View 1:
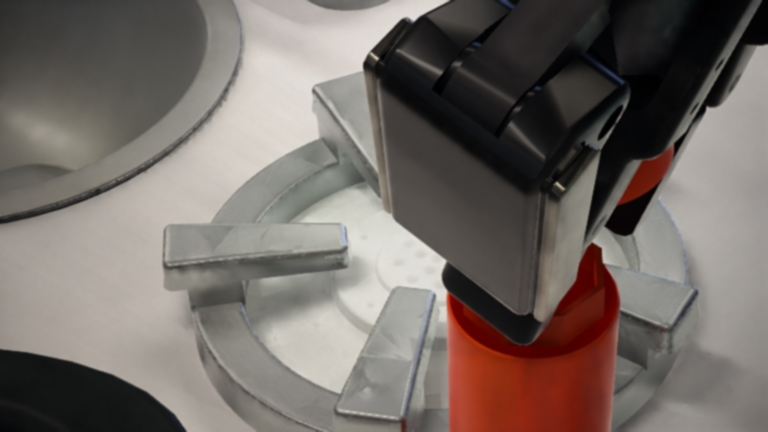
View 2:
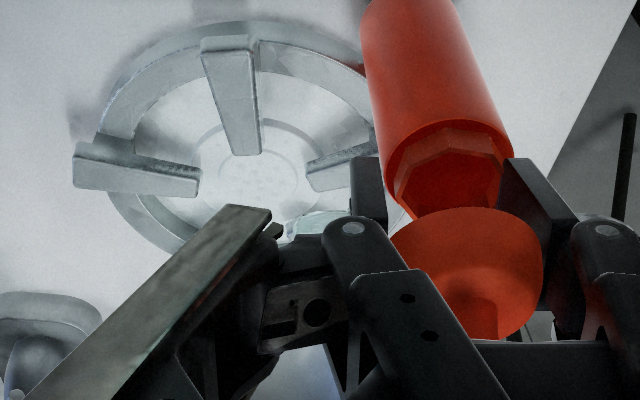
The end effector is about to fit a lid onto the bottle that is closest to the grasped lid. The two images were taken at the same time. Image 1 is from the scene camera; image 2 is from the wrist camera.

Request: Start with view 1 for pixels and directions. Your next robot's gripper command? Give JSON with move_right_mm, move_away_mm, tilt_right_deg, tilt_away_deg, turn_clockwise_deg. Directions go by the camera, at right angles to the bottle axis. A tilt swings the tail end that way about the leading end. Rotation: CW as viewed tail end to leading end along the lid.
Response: {"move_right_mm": -8.3, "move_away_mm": 0.2, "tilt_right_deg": 0, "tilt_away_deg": 1, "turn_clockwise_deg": 0}
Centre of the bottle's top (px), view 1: (532, 268)
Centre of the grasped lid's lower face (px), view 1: (576, 148)
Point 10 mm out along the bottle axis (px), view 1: (532, 229)
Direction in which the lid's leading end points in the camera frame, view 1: [0.06, 0.75, 0.66]
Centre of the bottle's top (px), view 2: (452, 190)
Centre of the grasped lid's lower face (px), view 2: (456, 263)
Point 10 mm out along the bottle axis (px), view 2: (458, 219)
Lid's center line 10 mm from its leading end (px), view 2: (464, 300)
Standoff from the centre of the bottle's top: 3.00 cm
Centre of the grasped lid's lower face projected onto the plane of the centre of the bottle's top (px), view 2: (439, 170)
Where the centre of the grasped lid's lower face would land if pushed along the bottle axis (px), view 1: (575, 268)

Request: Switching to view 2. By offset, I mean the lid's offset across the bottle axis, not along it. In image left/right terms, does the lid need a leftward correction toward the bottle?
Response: No

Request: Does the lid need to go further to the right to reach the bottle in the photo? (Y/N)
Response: Y
